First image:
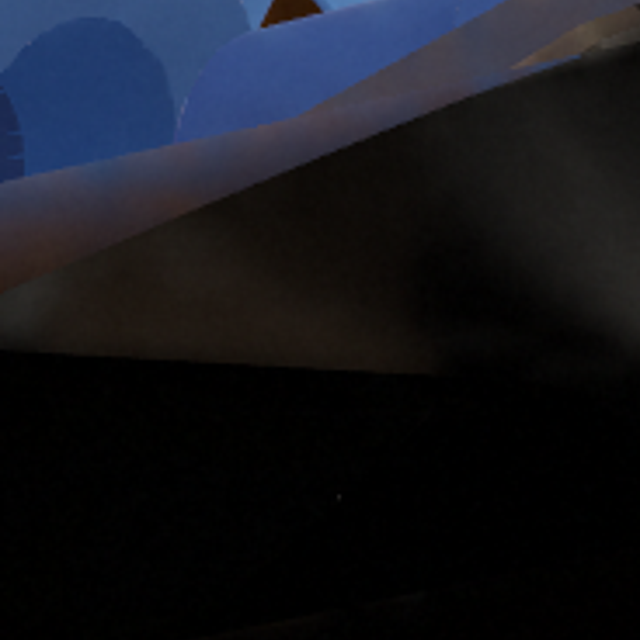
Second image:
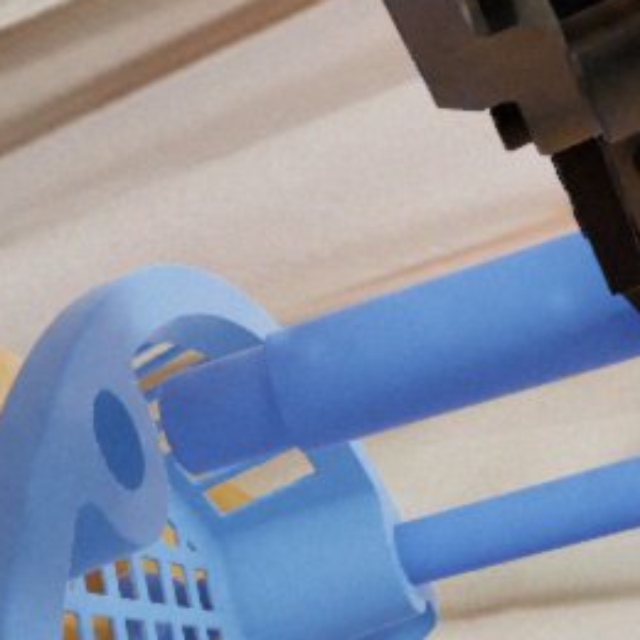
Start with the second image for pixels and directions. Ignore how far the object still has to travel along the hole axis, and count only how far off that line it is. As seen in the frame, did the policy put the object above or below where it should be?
Below

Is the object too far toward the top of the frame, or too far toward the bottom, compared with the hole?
Too far toward the bottom

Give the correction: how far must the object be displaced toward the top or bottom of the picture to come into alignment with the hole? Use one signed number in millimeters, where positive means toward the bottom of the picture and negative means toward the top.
-1.3 mm

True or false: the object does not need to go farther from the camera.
False

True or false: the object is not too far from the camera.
True

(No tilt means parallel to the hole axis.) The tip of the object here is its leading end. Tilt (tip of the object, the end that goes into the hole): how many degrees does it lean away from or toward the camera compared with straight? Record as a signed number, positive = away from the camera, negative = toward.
-3°

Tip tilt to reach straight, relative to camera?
3° away from the camera.
